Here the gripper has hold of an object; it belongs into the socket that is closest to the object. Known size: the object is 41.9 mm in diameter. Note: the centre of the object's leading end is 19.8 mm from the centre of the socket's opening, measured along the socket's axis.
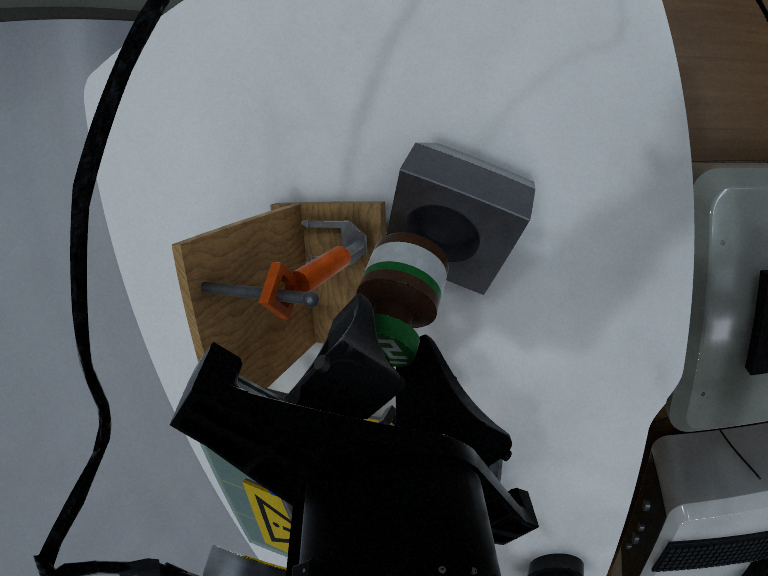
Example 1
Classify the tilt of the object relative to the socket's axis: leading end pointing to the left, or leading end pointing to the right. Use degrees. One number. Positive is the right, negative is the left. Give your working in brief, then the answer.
Leading end at (411, 258)
50 mm back along its center line: (385, 336)
If it were straight, that would be at (378, 333)
The difference has a component of 7.5 px to the right
At about 2.09 px/mm, that's 7.5 / 2.09 = 3.6 mm
Its tail end leans asin(3.6 / 50) = 4° that way, so its leading end points to the left
Answer: -4
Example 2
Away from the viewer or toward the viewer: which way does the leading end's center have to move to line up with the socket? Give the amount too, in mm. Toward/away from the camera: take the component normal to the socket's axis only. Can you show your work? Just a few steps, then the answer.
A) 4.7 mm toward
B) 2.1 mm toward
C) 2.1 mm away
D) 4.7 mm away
Leading end at (411, 258), socket at (441, 235)
Gap along the axis ≈ 19.8 mm
Pushed straight in, it lands at (422, 233)
Its miss has a component of 5.5 px away from the viewer
Scale that way ≈ 1.17 px/mm
Offset = 5.5 / 1.17 = 4.7 mm
Answer: A
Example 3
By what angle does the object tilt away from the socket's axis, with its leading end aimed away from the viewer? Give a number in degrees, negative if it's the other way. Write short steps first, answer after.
If it were straight, the object would be seen about 52° from end-on
It's seen about 52° from end-on
Its tail end leans 52 - 52 = 0°
Answer: 0
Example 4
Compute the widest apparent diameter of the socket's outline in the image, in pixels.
78
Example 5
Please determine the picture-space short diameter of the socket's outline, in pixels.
53
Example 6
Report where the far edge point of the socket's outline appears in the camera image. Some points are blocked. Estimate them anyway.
(431, 257)
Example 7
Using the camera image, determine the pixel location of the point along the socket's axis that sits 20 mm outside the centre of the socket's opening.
(431, 260)
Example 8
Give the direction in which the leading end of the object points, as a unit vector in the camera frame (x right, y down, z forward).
[0.29, -0.79, 0.55]
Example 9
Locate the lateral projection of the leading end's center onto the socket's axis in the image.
(431, 260)
